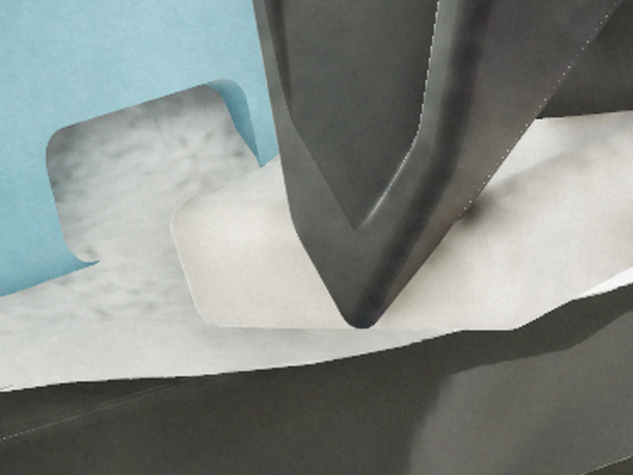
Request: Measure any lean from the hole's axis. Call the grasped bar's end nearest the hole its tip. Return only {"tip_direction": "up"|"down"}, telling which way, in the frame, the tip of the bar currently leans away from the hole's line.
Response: {"tip_direction": "down"}

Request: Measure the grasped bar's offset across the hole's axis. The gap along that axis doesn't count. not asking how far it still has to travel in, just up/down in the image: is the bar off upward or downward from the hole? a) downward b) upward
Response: a

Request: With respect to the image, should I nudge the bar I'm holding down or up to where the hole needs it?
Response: up

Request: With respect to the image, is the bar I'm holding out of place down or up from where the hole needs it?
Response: down

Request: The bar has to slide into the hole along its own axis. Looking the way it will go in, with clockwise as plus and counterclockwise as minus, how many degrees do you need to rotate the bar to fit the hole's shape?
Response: +3°

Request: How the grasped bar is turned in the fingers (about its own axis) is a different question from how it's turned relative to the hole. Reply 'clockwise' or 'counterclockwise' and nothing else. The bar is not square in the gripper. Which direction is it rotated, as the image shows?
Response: counterclockwise

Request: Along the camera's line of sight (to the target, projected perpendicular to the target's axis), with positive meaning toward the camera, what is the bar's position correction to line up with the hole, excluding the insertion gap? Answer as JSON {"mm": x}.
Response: {"mm": 1}

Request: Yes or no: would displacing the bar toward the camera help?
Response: Yes
